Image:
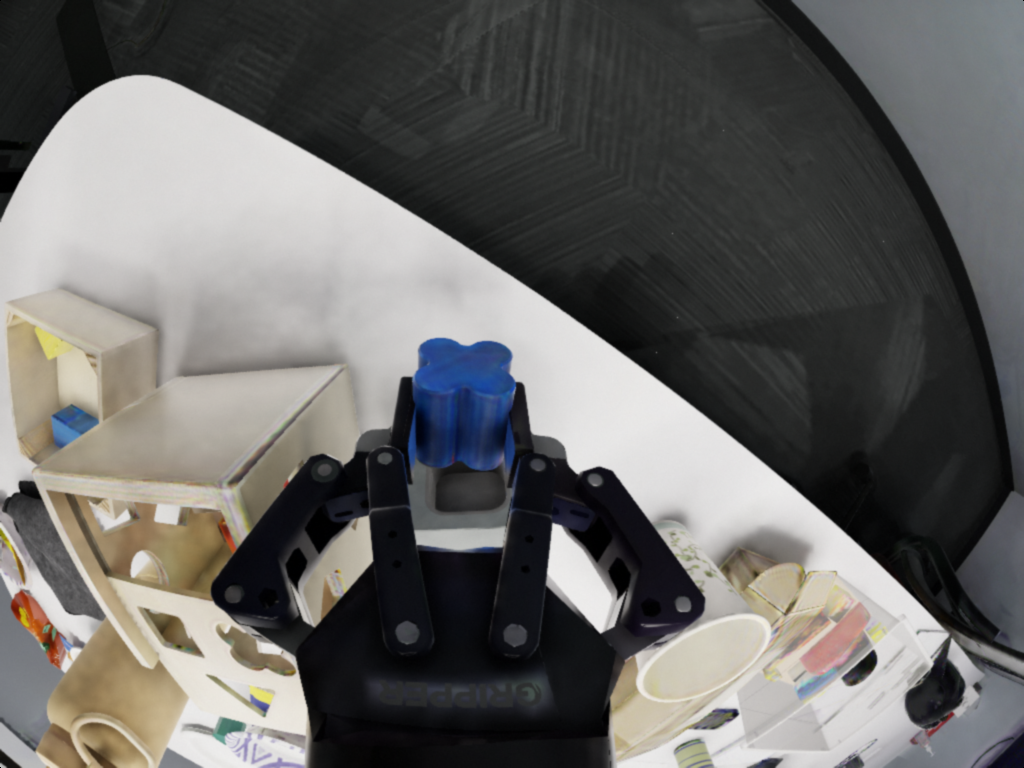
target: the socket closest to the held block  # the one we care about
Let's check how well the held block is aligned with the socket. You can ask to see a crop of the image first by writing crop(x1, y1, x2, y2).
crop(350, 330, 570, 550)
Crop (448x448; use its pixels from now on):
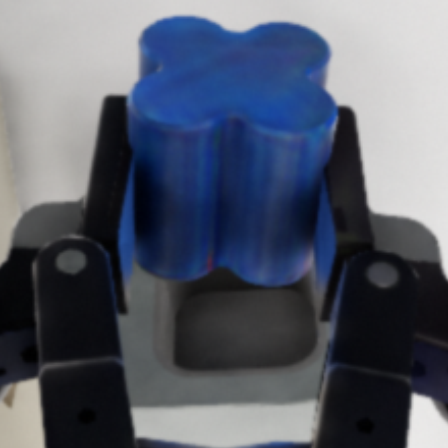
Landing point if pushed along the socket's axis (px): [237, 312]
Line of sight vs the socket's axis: 34°
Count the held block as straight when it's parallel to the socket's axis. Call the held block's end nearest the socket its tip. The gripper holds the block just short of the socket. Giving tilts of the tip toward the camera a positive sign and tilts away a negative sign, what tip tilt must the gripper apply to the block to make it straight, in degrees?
-5°
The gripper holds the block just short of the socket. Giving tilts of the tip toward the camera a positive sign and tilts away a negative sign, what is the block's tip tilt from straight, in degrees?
+5°
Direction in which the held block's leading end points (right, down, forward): [-0.12, 0.78, 0.61]
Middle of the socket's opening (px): [238, 304]
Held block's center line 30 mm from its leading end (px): [230, 111]
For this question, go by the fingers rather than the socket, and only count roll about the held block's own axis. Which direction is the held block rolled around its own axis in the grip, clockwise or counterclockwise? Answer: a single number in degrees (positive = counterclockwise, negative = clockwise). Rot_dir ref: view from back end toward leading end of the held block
-1
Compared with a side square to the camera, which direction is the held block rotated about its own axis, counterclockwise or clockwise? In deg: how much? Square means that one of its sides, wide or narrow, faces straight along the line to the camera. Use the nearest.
Counterclockwise, 1°
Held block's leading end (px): [223, 223]
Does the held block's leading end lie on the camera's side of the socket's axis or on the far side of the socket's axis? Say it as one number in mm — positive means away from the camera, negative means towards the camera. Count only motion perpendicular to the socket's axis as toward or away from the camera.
-2
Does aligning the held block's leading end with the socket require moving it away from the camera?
Yes
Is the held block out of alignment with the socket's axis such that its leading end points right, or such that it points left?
Left
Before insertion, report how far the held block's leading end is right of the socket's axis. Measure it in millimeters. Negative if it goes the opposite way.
0
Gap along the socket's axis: 34 mm
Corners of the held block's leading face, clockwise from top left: [143, 162], [306, 171], [314, 290], [127, 281]
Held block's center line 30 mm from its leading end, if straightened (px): [207, 122]
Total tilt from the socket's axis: 10°
